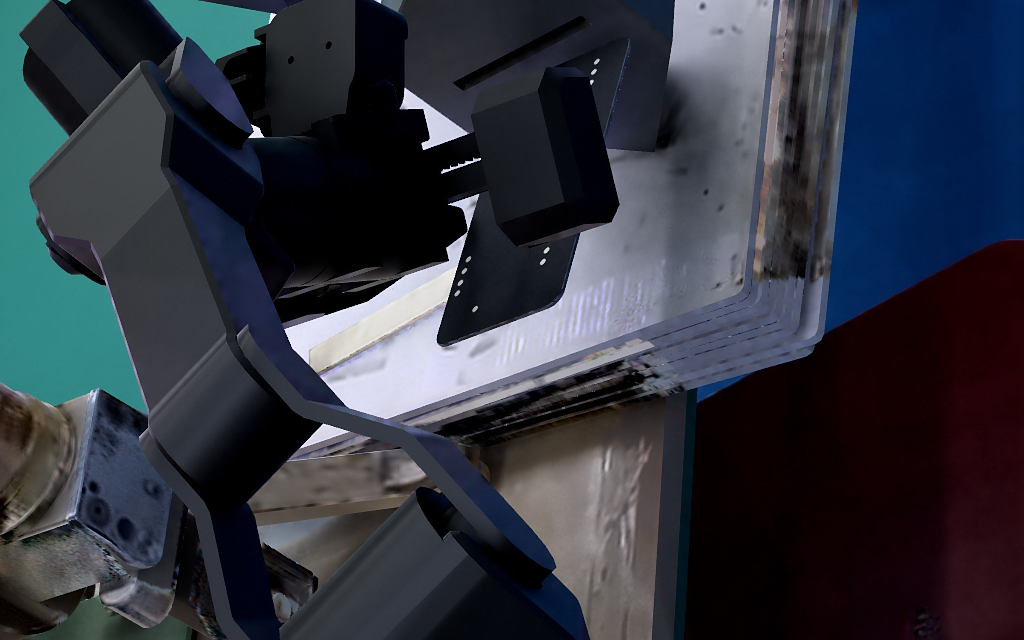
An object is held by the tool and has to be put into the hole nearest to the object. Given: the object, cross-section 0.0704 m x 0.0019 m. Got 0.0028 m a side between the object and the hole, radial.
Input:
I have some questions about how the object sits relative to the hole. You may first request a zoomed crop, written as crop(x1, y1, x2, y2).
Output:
crop(450, 0, 970, 520)
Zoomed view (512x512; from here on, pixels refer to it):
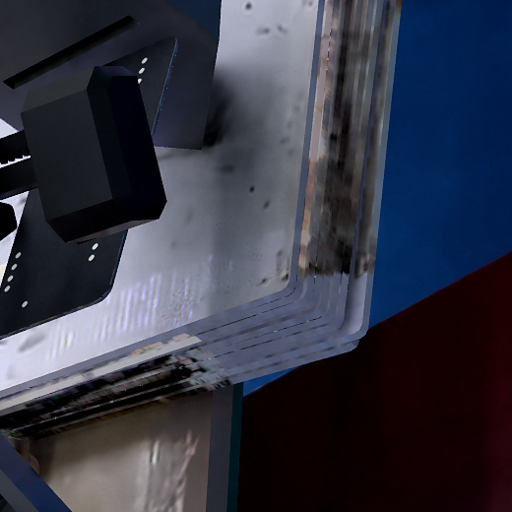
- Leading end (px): (120,59)
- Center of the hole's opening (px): (70,53)
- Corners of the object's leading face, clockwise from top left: (65,81), (174,33), (177,36), (67,84)
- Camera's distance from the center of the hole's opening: 141.3 cm
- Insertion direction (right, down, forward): [0.07, -0.82, 0.56]
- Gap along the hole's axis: 7.0 mm
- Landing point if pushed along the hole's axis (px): (121,46)

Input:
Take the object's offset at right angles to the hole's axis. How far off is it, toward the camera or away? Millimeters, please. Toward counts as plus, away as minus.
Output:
+7.3 mm

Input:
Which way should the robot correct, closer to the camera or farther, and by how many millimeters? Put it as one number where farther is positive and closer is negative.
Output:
+7.3 mm

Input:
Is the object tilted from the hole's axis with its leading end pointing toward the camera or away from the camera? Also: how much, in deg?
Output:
Away, 3 degrees

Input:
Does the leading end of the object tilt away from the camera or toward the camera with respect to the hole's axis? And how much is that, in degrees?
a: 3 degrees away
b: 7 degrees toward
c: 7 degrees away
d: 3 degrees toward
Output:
a
